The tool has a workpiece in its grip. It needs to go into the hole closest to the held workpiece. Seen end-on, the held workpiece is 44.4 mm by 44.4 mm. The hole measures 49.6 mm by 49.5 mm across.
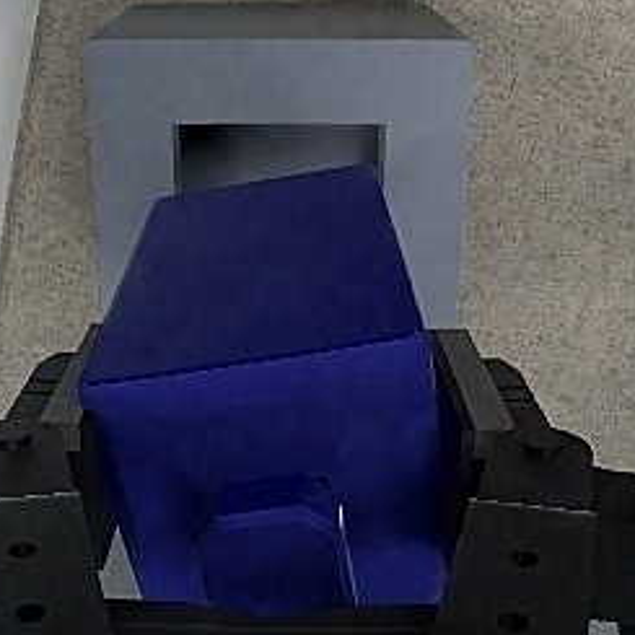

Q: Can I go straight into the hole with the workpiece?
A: Not yet. Turn the workpiece 10° clockwise, as seen from its back end. Then push it straight in.
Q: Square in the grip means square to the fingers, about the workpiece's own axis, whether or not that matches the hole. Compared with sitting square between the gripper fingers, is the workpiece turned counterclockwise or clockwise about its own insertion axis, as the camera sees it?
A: Counterclockwise
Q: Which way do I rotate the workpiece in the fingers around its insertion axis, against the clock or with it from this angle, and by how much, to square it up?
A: With the clock, 11°
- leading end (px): (282, 282)
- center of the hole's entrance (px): (278, 224)
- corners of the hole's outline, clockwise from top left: (171, 122), (386, 122), (379, 319), (178, 319)
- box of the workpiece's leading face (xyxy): [152, 159, 404, 392]
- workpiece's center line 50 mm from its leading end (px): (280, 404)
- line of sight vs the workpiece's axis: 23°
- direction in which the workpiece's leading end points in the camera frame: [0.00, -0.29, 0.96]
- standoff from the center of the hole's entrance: 34.6 mm
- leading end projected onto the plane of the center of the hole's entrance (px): (281, 225)
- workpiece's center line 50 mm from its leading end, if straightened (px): (283, 405)
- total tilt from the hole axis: 0°
